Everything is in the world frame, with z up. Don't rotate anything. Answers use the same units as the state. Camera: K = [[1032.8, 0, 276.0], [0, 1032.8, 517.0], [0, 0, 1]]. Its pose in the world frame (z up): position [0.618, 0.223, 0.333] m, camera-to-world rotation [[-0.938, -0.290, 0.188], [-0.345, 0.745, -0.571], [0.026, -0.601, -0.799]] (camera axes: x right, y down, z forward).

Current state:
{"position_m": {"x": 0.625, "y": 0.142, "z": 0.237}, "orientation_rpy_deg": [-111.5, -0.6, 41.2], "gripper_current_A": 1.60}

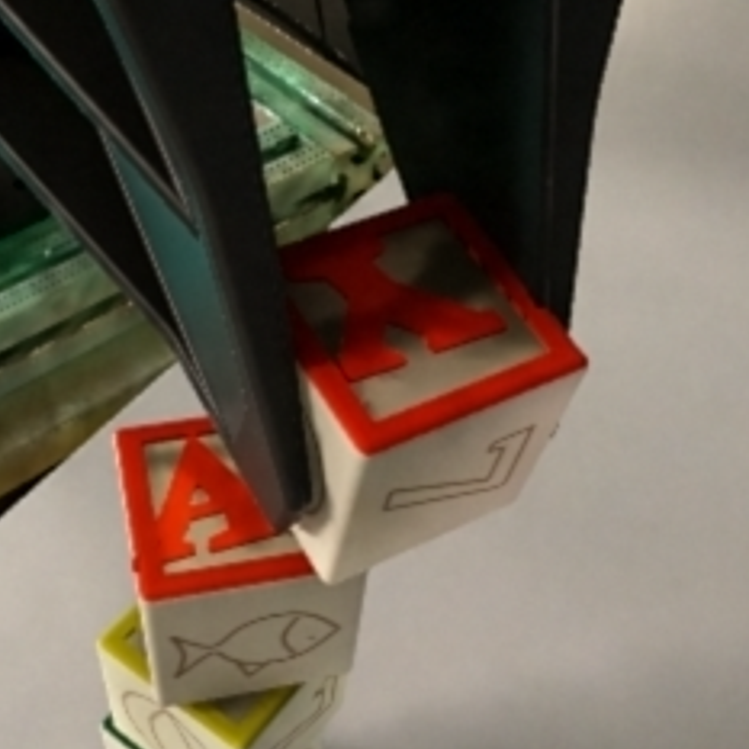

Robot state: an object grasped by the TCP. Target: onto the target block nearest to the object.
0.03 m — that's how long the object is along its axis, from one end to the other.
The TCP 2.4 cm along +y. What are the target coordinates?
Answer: {"x": 0.625, "y": 0.166, "z": 0.237}
